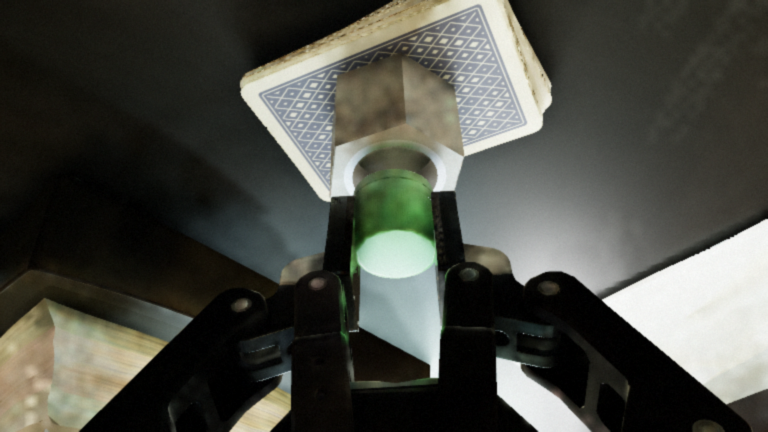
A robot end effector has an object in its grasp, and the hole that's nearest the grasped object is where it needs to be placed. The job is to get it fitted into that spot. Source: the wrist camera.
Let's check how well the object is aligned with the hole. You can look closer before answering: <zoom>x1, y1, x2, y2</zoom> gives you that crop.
<zoom>330, 140, 490, 300</zoom>
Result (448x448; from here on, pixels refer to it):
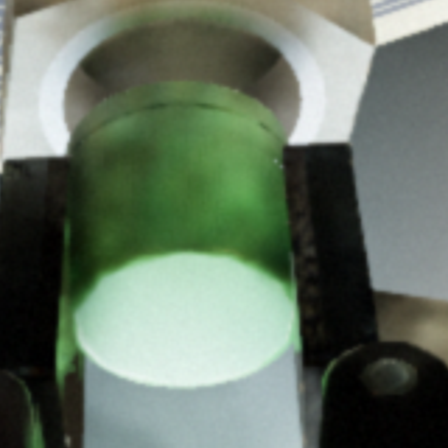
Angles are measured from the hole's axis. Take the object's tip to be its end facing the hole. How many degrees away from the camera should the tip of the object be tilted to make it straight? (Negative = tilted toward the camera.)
2°
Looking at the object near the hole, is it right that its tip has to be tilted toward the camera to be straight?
No
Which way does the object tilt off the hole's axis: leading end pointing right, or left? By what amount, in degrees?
0°
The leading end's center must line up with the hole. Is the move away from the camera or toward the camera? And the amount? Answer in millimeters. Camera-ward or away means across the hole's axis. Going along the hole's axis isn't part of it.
Toward, 2 mm
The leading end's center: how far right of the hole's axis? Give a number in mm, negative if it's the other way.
-1
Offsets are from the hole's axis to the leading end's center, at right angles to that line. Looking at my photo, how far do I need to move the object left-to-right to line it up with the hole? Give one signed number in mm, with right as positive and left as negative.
+1 mm
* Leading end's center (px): [177, 158]
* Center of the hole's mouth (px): [182, 106]
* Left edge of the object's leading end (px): [64, 163]
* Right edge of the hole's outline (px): [302, 101]
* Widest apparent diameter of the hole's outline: 240 px
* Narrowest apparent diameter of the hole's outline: 170 px
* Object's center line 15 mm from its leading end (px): [182, 264]
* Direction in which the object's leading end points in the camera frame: [-0.02, -0.76, 0.65]
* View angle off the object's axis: 48°
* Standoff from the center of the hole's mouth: 6 mm
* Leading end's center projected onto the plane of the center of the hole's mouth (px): [176, 122]
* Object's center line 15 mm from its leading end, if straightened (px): [182, 261]
